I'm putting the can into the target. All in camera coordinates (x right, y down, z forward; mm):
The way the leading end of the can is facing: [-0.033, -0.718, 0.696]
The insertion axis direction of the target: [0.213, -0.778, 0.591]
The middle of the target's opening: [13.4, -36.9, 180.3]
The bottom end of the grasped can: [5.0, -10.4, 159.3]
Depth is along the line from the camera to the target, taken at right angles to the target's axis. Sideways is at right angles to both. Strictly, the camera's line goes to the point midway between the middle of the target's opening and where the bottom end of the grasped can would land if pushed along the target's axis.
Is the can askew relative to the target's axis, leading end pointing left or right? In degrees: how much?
left, 13 degrees
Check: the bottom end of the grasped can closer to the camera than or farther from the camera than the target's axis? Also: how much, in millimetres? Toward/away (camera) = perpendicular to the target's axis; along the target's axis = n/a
closer, 0.6 mm
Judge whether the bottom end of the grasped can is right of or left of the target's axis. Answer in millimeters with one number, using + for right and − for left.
-1.1
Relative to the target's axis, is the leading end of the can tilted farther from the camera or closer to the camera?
farther
